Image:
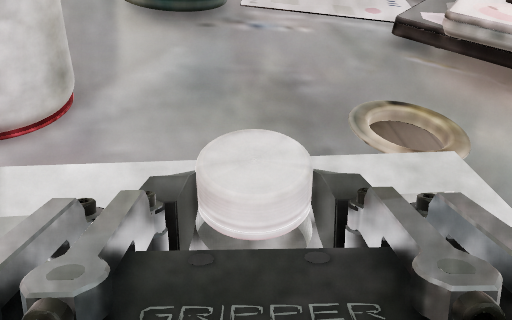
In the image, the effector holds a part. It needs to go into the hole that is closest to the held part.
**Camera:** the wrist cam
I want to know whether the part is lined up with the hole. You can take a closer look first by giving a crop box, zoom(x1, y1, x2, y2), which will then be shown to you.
zoom(170, 130, 360, 320)
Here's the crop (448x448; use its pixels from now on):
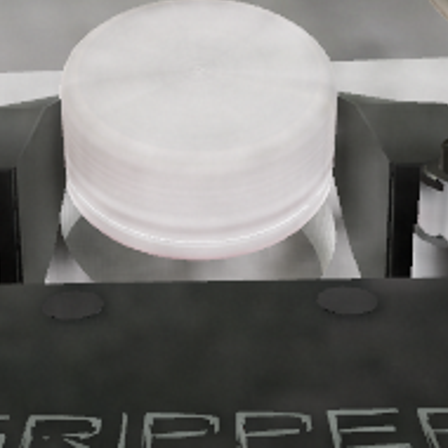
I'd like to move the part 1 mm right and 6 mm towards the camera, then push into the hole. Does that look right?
No. Swing the part's top 5 degrees right and 4 degrees away from the camera, pivoting on its lower end. Then make that move, and push it straight in.
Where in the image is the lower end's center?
[198, 160]
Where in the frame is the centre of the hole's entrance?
[199, 216]
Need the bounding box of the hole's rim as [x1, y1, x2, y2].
[61, 131, 334, 321]
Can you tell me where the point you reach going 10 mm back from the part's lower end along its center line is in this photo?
[198, 113]
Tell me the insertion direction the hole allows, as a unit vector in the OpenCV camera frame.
[-0.10, 0.82, 0.57]
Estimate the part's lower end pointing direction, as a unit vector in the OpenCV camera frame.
[0.00, 0.78, 0.62]
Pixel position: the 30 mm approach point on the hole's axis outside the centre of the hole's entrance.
[219, 60]
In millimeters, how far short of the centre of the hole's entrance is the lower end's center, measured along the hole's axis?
6 mm
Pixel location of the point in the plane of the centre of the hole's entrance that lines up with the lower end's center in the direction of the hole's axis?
[194, 191]
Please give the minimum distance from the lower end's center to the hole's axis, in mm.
6
